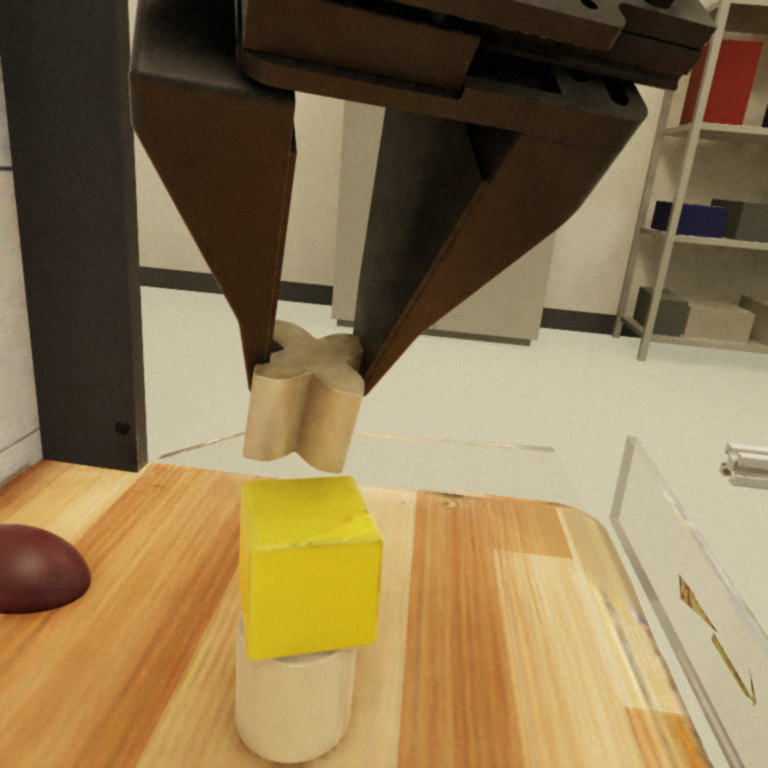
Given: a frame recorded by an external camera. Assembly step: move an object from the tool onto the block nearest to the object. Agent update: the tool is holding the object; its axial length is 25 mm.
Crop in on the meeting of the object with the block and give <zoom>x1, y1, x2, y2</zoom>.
<zoom>160, 290, 470, 600</zoom>
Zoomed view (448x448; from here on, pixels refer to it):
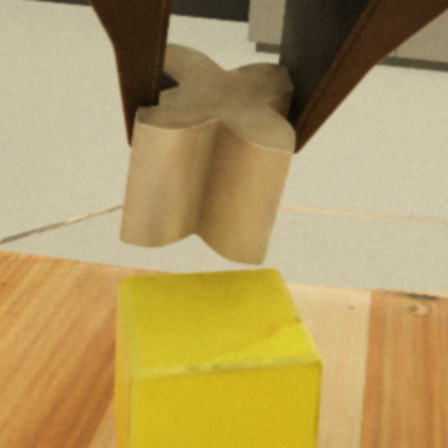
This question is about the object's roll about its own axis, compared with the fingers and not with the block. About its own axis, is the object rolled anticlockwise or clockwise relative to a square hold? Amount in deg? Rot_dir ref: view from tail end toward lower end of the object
13.3 deg clockwise
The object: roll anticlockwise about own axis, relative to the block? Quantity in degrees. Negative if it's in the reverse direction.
-13.2
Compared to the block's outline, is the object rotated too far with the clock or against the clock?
with
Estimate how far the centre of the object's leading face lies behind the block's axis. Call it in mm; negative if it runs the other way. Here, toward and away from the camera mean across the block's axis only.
20
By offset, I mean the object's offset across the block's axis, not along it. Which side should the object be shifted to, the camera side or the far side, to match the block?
The camera side, 20 mm.
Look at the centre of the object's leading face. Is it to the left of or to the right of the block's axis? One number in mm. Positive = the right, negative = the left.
-3
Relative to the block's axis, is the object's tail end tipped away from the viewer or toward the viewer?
toward
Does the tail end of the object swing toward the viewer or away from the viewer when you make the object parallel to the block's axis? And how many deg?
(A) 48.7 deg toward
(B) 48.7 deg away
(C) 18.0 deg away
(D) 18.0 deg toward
C
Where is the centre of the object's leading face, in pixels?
(199, 207)
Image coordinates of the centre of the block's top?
(214, 313)
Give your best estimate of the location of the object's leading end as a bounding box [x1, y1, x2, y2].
[116, 153, 271, 268]
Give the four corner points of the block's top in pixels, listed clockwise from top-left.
(117, 274), (279, 265), (324, 358), (131, 375)
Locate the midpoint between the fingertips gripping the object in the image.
(207, 121)
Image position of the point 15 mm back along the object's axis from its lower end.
(212, 141)
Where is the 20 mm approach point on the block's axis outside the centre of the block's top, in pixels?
(220, 197)
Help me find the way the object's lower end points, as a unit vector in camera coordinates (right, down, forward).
[-0.23, 0.78, 0.58]
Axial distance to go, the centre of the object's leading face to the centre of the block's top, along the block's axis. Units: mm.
9 mm
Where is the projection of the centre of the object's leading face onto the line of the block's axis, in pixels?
(217, 261)
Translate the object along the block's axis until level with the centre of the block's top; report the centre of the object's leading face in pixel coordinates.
(197, 255)
